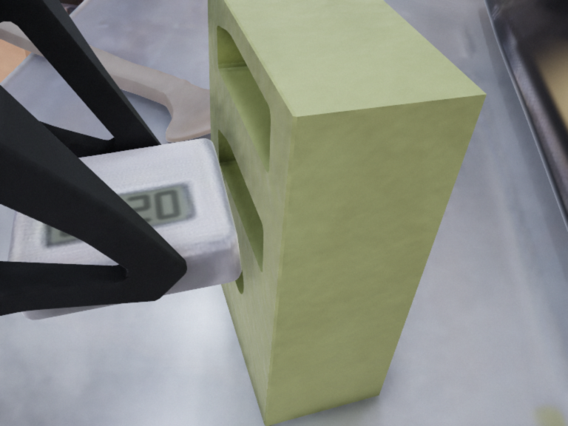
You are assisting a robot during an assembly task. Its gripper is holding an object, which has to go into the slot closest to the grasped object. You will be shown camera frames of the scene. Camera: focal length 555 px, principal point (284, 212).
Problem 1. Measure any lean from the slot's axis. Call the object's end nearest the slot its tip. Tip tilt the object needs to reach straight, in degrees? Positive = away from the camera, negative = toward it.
+7°

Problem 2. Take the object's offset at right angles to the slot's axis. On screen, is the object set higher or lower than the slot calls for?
lower

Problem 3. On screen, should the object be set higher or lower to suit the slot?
higher

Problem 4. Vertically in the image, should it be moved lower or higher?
Higher
